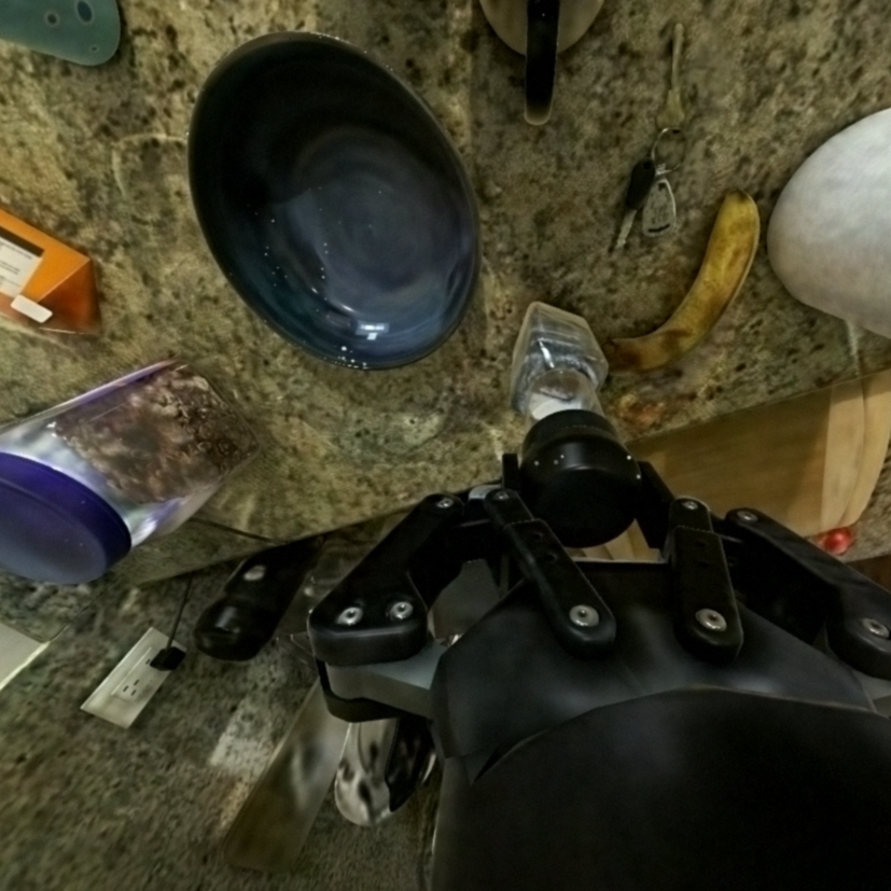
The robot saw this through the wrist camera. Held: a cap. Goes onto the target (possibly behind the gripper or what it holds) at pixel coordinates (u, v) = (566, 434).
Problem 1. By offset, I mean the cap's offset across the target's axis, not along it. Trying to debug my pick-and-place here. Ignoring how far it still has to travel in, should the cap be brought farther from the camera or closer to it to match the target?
Farther
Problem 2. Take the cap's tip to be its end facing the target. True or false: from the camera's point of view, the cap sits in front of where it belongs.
True
